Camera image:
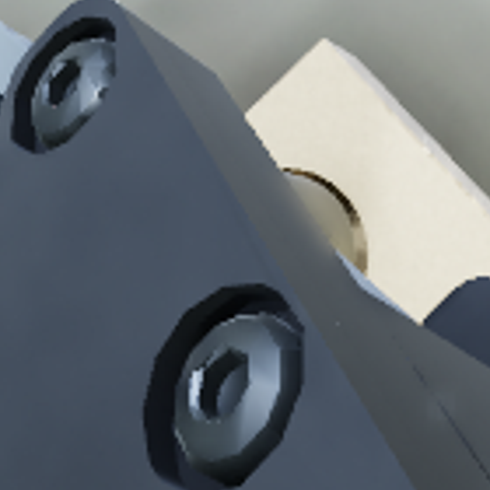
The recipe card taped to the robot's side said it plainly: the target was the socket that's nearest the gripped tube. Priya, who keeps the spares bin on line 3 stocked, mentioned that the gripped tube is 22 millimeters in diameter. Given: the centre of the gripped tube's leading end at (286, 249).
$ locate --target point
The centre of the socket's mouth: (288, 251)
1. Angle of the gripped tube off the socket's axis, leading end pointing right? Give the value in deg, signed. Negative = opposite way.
6
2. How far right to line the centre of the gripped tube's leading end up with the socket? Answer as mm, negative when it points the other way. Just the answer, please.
-0.3
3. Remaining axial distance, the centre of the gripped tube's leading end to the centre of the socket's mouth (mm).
Hard to tell from nearly end-on: about 0 to 6 mm. A side view would settle it.
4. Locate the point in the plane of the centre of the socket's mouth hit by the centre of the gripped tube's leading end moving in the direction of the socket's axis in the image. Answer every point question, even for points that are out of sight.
(290, 248)
